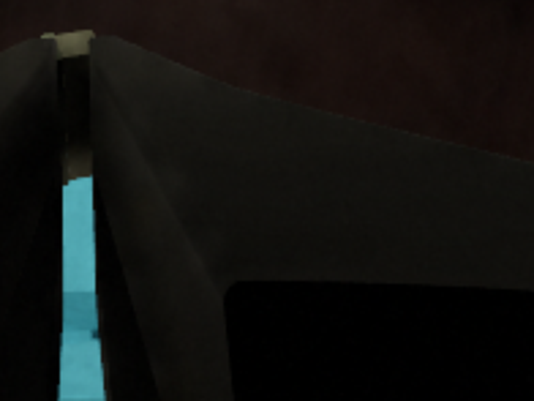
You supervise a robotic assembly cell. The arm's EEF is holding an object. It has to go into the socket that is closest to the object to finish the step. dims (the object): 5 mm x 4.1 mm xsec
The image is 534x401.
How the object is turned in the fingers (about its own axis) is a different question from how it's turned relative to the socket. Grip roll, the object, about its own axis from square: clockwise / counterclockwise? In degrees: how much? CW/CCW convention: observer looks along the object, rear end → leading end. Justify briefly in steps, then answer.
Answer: Across its leading end, its midline runs from (53, 174) to (98, 165)
Square in the fingers, that would run from (53, 170) to (99, 169)
So it's rolled about 12° counterclockwise
Answer: counterclockwise, 12°
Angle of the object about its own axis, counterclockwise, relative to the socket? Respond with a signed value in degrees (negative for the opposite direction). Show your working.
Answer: Across its leading end, its midline runs from (53, 174) to (98, 165)
Matched to the socket, that would run from (53, 171) to (99, 168)
So it's rolled about 11° counterclockwise
Answer: 11
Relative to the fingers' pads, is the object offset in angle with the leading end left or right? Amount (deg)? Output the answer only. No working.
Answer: 0°
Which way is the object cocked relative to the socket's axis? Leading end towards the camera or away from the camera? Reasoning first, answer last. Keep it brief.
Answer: If it were straight, the object would be seen about 44° from end-on
It's seen about 42° from end-on
Its rear end leans 44 - 42 = 2° towards the camera, so its leading end points away from the camera
Answer: away
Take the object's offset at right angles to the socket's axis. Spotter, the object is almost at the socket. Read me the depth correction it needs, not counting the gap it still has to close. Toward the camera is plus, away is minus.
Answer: -1.5 mm
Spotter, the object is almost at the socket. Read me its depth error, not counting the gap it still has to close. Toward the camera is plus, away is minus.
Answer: +1.5 mm
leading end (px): (76, 170)
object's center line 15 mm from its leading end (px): (72, 65)
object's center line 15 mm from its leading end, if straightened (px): (69, 61)
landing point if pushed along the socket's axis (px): (86, 325)
